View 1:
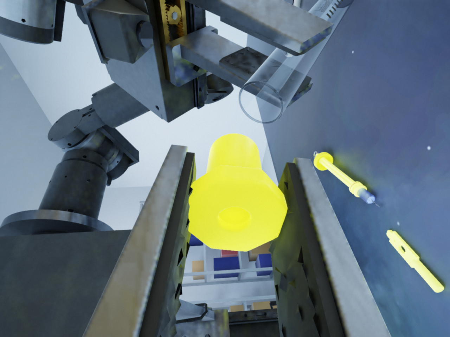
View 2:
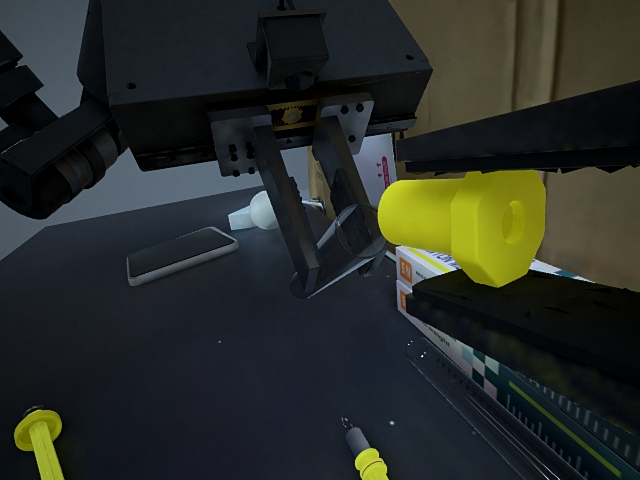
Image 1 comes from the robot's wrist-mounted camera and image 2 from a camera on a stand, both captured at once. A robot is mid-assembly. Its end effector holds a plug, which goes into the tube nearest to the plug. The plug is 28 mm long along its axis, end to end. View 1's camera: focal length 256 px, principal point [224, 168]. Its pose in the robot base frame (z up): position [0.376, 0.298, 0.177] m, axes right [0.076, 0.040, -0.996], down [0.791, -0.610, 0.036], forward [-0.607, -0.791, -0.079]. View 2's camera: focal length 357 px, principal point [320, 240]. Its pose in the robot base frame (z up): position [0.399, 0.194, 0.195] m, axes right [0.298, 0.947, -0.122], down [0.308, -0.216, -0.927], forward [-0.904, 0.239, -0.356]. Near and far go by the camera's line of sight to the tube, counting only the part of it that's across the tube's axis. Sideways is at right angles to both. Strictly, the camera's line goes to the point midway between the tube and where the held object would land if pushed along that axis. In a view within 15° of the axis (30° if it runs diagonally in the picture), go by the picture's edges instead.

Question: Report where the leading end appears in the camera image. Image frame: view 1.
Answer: [234, 154]

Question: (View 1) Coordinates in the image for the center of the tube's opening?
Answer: [259, 104]

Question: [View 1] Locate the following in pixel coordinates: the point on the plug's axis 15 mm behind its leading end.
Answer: [234, 183]

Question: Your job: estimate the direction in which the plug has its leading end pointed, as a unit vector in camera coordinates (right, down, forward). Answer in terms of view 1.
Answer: [0.03, -0.57, 0.82]

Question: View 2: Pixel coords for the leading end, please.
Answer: [400, 212]

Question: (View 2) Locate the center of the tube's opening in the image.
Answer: [362, 230]

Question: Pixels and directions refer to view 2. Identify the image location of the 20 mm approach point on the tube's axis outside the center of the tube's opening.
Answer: [384, 210]

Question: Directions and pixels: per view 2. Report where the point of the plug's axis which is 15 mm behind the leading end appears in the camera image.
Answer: [451, 217]

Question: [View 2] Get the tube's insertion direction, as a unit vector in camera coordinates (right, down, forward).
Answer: [-0.18, 0.25, 0.95]

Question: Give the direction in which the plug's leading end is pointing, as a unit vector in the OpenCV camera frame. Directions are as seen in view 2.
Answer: [-0.55, -0.13, 0.83]

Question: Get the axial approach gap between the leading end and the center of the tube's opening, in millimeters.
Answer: 28.3

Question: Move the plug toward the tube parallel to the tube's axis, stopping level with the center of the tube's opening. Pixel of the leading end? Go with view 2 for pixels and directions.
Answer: [366, 240]

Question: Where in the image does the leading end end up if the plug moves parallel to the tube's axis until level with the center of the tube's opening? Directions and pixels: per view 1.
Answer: [267, 106]

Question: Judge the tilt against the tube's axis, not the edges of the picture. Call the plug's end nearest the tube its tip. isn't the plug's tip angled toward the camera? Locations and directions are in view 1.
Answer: no

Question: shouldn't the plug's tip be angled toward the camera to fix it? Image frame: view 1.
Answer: yes

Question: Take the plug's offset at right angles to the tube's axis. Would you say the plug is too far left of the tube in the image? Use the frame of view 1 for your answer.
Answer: No

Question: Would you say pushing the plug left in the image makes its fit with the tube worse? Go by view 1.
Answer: No

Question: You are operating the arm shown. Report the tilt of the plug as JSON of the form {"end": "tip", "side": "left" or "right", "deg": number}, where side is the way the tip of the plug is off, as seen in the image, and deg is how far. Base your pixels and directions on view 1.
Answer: {"end": "tip", "side": "left", "deg": 17}

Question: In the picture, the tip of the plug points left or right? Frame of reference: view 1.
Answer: left

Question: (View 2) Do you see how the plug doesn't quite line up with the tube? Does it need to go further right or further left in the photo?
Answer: It needs to go further left.

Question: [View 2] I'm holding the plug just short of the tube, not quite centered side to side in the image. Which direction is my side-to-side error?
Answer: Rightward.
